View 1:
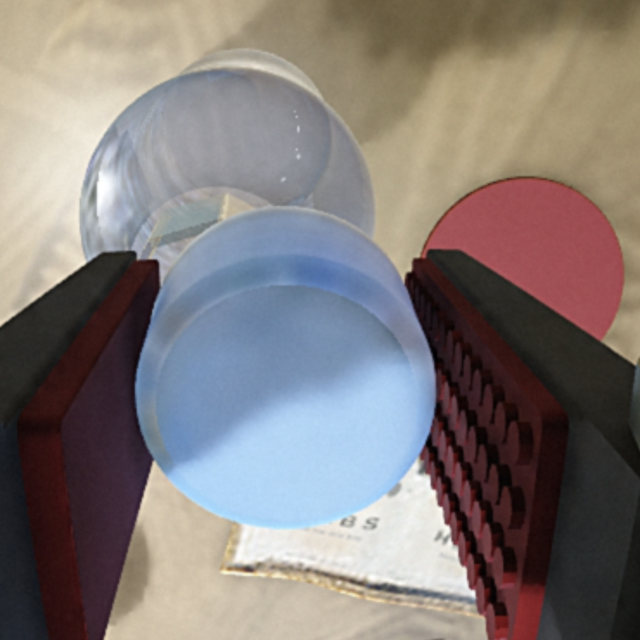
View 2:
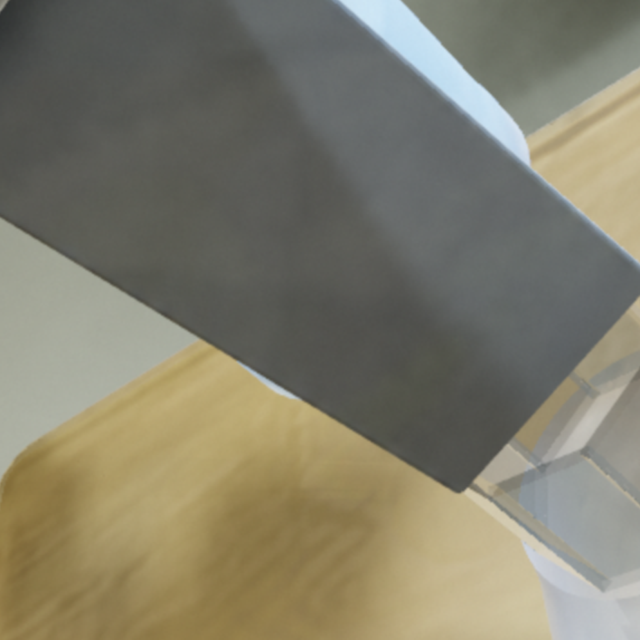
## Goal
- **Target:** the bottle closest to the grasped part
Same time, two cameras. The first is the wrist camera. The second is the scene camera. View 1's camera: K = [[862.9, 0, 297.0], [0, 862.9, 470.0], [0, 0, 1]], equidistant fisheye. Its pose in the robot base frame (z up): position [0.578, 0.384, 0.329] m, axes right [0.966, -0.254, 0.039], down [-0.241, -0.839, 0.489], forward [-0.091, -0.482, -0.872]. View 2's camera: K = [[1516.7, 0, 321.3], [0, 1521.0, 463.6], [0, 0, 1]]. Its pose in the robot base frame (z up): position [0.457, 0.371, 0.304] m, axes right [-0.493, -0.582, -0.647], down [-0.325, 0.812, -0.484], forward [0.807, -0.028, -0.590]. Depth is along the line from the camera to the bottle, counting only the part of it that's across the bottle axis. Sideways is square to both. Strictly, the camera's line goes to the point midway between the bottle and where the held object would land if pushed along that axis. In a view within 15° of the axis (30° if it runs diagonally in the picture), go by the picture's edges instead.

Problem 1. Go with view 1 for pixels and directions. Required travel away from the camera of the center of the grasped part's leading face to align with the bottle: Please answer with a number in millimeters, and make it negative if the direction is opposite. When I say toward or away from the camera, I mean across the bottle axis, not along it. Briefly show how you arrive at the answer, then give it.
View 1: leading end at [282, 330], bottle at [211, 311]
View 2: leading end at [386, 253], bottle at [534, 368]
Let g be the gap along the axis, d the offset away from view 1's camera, and s the offset to the right in view 1
s ≈ 9.4 mm
In view 1 it looks 0.9 mm out along the axis: 0.32 g + 0.94 d - 0.11 s = 0.9
In view 2 it looks 16.7 mm out along the axis: 0.77 g - 0.08 d + 0.64 s = 16.7
Solving: g = 13.6 mm, d = -2.6 mm
So: +2.6
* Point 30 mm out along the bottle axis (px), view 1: [197, 401]
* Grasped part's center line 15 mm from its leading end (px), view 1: [285, 379]
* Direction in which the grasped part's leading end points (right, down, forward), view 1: [-0.03, -0.50, 0.86]
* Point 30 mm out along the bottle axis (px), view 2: [318, 167]
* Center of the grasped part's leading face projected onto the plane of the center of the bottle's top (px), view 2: [475, 335]
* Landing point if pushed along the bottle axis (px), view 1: [280, 296]
